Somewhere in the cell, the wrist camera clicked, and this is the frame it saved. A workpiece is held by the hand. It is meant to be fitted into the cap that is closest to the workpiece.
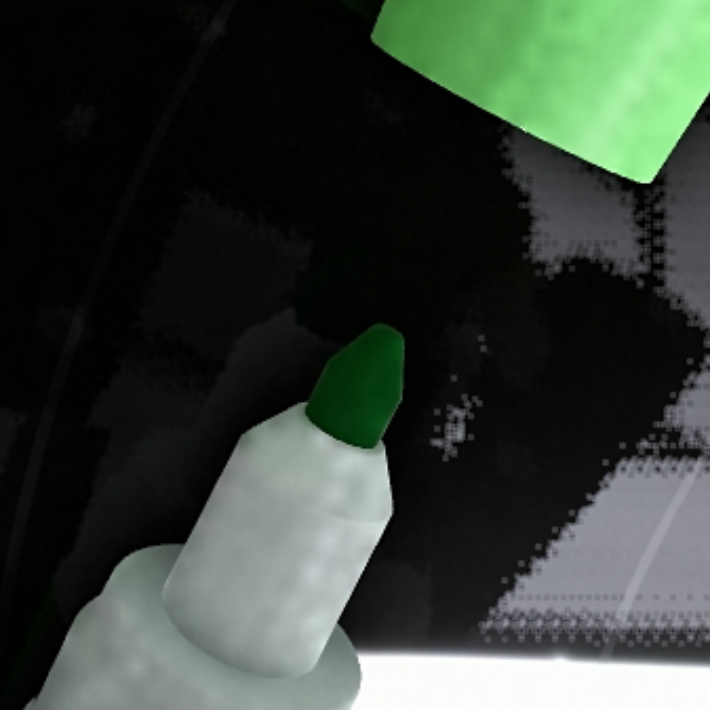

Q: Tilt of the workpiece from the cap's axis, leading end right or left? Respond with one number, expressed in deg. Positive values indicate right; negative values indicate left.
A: -0.5

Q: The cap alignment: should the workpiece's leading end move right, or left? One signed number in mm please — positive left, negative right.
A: -0.3

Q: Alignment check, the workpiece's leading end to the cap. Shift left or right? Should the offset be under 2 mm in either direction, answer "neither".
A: neither

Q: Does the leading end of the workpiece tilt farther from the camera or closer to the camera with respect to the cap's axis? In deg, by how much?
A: 1.2 deg farther

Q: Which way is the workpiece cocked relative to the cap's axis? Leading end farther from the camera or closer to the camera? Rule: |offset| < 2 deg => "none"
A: none
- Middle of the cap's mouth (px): (510, 109)
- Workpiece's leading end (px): (390, 329)
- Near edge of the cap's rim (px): (506, 119)
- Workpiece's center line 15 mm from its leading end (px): (271, 564)
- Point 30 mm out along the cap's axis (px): (252, 605)
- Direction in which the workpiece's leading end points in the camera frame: [0.44, -0.87, -0.24]
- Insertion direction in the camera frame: [0.44, -0.86, -0.26]
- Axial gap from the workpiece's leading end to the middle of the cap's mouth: 13.1 mm
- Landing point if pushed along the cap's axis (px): (507, 105)
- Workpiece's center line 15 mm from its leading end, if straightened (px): (270, 560)
